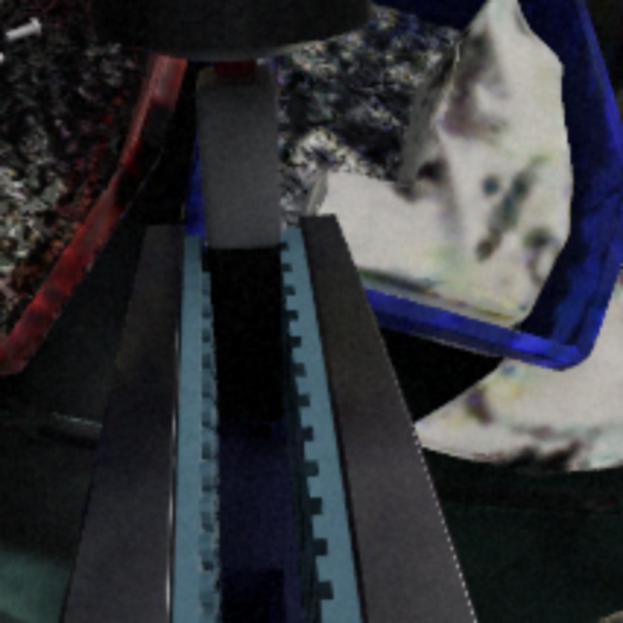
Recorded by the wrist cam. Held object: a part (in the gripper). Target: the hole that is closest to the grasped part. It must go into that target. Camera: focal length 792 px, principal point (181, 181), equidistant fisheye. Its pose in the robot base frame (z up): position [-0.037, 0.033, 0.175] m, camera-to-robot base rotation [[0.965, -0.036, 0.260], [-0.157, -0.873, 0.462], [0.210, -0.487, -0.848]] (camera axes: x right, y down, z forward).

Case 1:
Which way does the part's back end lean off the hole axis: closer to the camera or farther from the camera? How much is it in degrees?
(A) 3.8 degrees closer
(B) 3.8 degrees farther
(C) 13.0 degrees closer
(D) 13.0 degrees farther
D
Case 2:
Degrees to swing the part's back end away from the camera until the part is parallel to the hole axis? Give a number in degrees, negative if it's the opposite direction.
-13.0
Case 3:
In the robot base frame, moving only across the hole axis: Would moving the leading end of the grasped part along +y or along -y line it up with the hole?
+y
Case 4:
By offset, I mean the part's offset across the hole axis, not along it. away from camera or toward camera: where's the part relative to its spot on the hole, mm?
toward camera, 2.2 mm
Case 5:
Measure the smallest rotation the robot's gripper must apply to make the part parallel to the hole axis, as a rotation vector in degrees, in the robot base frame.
[17, 5, -1]
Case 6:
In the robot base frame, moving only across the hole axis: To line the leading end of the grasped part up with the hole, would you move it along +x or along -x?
+x
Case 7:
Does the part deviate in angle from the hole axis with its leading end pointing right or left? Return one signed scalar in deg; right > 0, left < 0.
11.9
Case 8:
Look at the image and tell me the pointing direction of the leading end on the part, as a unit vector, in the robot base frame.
[0.14, -0.62, -0.77]
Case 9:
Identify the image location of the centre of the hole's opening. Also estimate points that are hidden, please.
(248, 406)
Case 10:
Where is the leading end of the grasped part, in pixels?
(250, 404)
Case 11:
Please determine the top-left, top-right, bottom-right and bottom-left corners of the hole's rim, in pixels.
(211, 374), (283, 378), (288, 439), (211, 435)
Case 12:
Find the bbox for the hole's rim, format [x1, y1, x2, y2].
[211, 374, 288, 439]
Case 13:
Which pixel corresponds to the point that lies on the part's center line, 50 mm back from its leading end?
(234, 65)
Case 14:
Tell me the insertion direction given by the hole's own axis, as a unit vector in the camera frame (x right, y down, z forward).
[-0.07, 0.77, 0.63]
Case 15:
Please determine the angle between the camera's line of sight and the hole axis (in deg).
35.8 degrees
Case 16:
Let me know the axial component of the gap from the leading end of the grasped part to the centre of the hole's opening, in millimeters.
3.5 mm
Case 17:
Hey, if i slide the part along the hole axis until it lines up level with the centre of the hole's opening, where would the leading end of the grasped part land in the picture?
(247, 418)
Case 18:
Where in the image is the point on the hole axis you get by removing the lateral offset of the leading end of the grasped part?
(252, 392)
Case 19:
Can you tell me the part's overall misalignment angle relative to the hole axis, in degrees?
17.5 degrees
